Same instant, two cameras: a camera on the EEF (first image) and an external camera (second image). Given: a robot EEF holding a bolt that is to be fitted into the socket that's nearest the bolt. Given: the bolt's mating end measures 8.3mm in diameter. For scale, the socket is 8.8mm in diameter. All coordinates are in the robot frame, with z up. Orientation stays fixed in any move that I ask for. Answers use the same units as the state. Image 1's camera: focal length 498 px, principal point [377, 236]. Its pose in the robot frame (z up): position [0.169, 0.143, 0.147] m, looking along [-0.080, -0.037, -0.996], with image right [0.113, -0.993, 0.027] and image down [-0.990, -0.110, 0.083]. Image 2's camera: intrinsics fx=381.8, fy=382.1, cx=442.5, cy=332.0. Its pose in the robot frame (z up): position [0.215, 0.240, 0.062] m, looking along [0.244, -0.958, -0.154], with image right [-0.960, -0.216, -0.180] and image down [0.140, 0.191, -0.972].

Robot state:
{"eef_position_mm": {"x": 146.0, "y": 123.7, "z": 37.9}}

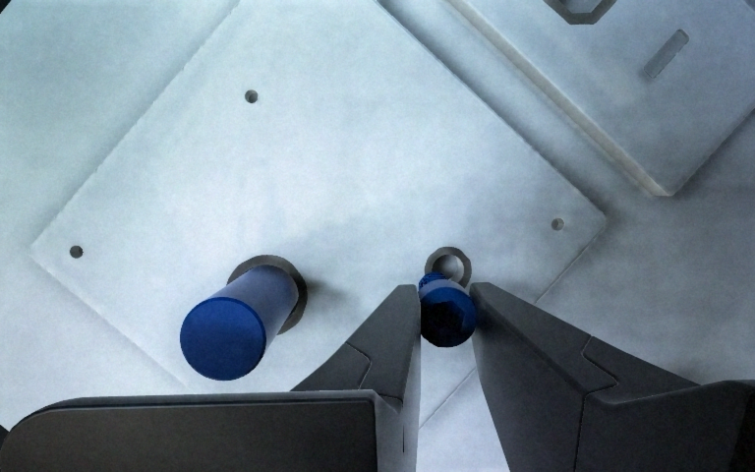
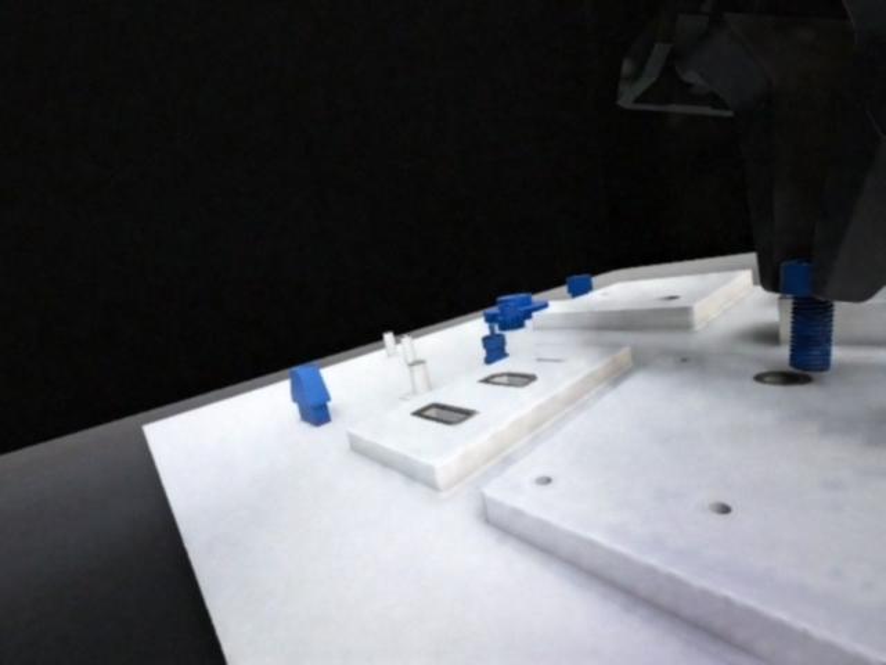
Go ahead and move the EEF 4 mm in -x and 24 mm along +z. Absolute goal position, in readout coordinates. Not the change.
{"x": 142.0, "y": 123.7, "z": 61.9}
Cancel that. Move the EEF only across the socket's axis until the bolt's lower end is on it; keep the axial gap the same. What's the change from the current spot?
{"x": 4.2, "y": -3.9, "z": 0.0}
